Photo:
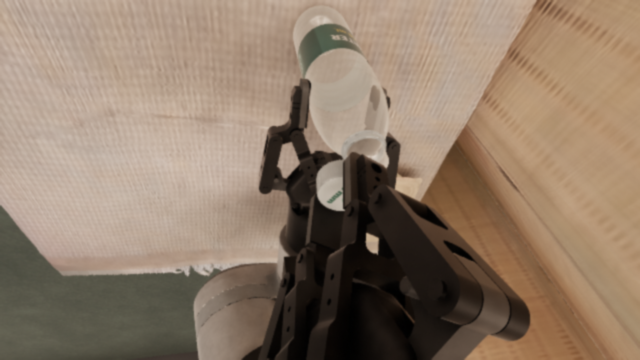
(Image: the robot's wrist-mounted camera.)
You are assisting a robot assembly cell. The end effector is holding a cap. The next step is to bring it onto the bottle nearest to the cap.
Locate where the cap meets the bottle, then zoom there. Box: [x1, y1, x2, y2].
[250, 60, 430, 240]
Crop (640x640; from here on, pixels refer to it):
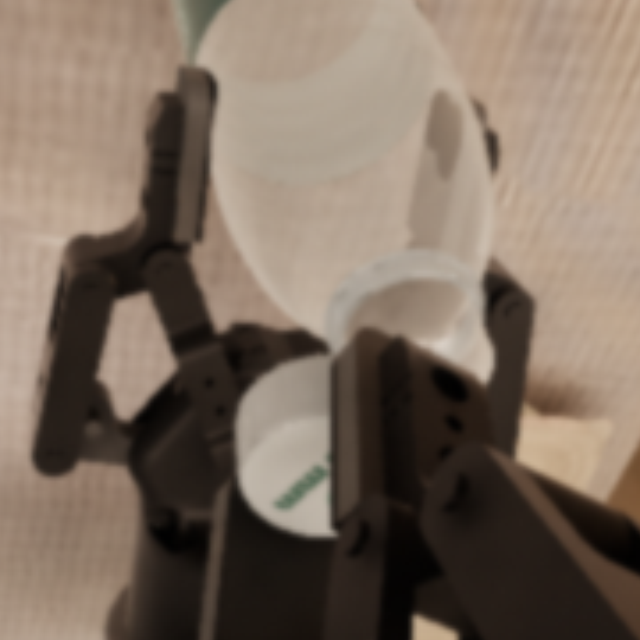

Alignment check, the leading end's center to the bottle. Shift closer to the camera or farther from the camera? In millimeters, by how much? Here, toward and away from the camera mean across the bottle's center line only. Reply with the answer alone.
Farther, 16.2 mm

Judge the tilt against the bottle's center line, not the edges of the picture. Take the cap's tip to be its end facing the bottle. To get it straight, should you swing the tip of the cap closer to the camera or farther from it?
closer

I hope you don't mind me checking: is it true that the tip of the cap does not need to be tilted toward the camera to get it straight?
No

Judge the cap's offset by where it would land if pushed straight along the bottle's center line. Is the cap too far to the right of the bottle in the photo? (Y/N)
N

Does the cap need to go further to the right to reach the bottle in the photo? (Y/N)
Y

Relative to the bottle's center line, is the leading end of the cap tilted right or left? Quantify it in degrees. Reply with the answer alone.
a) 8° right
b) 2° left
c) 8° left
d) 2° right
a

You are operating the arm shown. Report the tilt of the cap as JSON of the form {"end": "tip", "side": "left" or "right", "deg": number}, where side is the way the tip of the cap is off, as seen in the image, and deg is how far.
{"end": "tip", "side": "right", "deg": 8}
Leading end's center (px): (329, 421)
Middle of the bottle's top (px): (426, 373)
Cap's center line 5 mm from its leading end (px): (330, 443)
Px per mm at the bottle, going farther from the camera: 3.7
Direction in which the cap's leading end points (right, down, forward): [0.01, -0.72, 0.70]

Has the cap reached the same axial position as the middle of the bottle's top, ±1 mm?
No
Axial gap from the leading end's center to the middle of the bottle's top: 19.1 mm
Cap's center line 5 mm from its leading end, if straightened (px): (334, 443)
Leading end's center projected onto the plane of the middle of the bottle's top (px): (308, 345)
